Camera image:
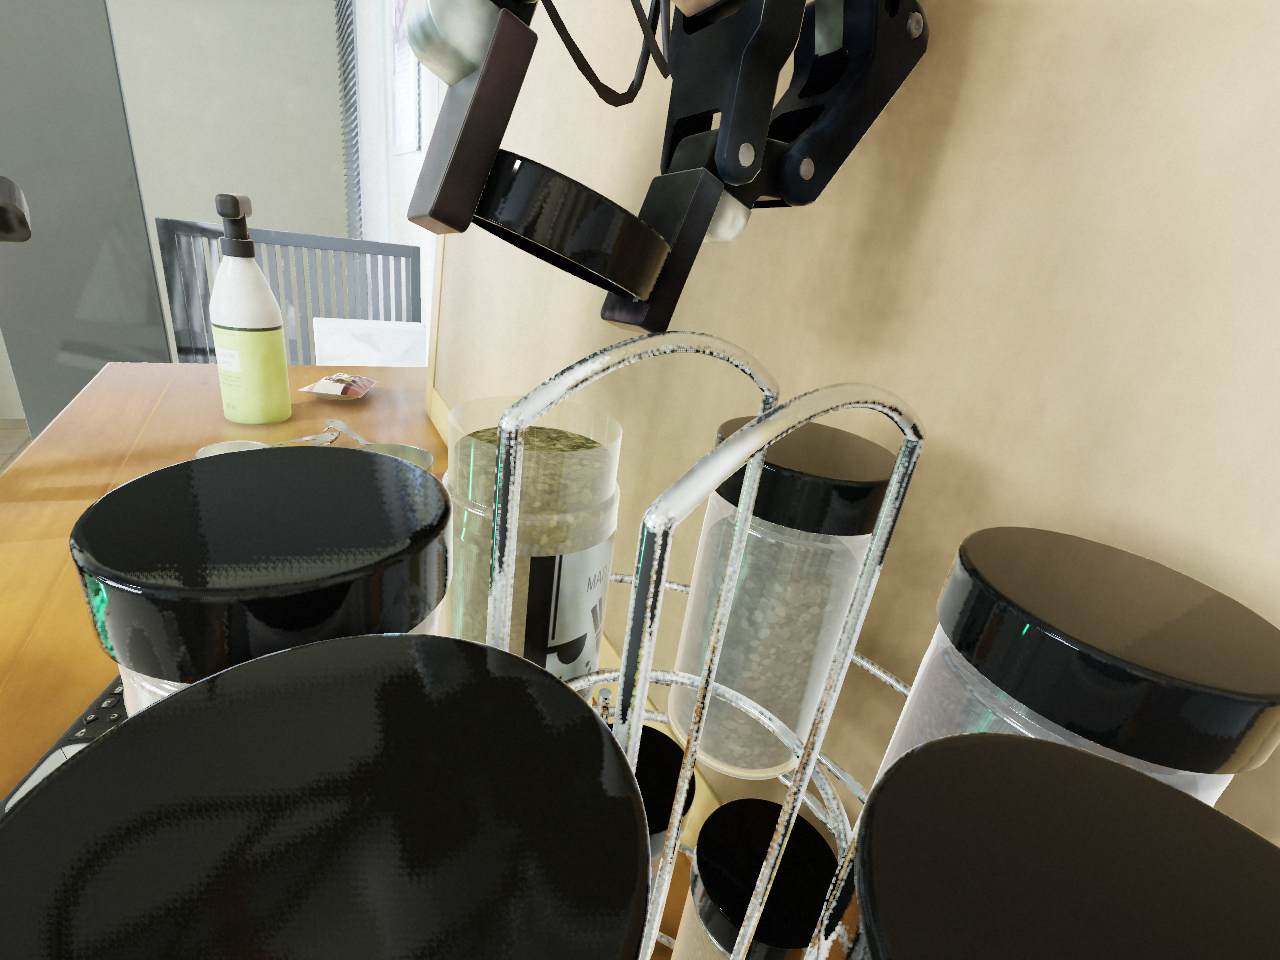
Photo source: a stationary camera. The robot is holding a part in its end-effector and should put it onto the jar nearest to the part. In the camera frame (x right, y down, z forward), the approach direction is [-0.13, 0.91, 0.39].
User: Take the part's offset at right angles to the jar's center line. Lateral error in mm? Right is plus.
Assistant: 1 mm
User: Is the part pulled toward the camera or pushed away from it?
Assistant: pushed
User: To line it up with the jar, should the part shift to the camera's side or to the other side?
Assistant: the camera's side
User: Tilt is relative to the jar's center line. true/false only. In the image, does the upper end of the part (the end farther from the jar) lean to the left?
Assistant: false
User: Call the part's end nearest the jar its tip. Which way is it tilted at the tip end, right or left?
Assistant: left
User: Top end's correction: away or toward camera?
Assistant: toward
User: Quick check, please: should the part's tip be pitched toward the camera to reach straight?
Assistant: No
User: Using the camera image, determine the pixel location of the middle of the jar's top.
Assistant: [535, 451]
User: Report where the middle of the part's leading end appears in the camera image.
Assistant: [554, 260]
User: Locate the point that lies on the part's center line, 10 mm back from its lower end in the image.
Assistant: [572, 215]
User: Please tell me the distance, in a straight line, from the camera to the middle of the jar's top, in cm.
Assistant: 14.1 cm
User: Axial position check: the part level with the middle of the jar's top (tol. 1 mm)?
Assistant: No
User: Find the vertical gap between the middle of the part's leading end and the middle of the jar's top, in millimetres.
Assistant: 43 mm
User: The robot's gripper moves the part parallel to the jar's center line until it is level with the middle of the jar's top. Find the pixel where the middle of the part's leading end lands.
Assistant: [540, 442]
